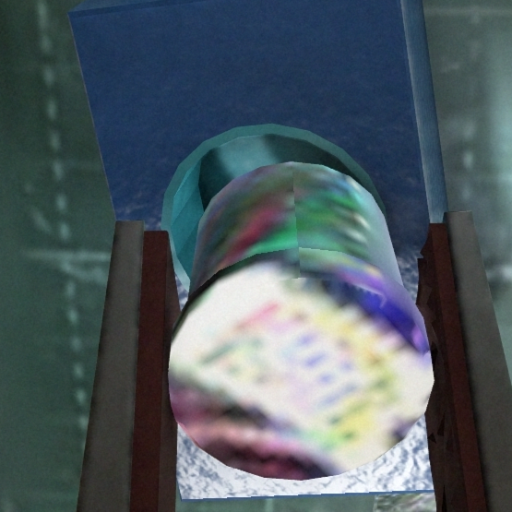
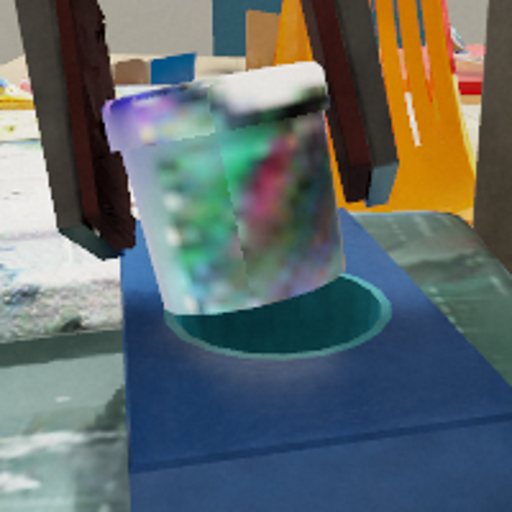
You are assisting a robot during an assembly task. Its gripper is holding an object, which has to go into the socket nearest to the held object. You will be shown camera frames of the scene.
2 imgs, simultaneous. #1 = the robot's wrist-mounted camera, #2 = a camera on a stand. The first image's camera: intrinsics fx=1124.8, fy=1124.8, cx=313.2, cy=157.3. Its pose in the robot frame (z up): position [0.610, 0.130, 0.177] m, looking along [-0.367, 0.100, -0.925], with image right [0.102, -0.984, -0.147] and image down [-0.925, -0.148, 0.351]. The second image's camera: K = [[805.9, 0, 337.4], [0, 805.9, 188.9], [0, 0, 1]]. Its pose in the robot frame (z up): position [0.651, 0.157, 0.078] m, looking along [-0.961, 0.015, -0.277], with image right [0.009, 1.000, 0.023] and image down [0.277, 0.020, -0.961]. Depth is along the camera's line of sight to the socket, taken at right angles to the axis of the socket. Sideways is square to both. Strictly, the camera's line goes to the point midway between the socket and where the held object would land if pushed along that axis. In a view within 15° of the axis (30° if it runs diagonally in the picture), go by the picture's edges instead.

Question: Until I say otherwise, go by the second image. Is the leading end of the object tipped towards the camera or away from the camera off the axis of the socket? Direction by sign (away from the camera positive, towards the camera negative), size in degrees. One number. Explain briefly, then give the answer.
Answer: If it were straight, the object would be seen about 67° from end-on
It's seen about 78° from end-on
Its tail end leans 78 - 67 = 11° away from the camera, so its leading end points towards the camera
=> -11
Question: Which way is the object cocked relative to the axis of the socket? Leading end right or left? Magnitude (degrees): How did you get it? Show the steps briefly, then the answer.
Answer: Leading end at (255, 284)
30 mm back along its center line: (214, 88)
If it were straight, that would be at (254, 87)
The difference has a component of 41.9 px left
At about 6.97 px/mm, that's 41.9 / 6.97 = 6.0 mm
Its tail end leans asin(6.0 / 30) = 12° that way, so its leading end points right
=> Right, 12 degrees
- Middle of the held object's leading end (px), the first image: (292, 243)
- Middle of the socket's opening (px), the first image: (273, 233)
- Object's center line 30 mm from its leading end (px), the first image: (300, 385)
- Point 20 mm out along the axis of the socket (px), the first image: (246, 295)
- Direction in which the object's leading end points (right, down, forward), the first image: [-0.05, -0.51, 0.86]
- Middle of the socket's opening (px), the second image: (278, 305)
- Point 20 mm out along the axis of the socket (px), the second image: (279, 180)
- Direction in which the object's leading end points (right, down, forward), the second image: [0.19, 0.97, 0.12]
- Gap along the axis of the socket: 3.8 mm
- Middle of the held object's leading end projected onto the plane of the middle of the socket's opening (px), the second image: (256, 307)
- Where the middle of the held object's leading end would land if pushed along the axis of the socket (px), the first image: (296, 233)
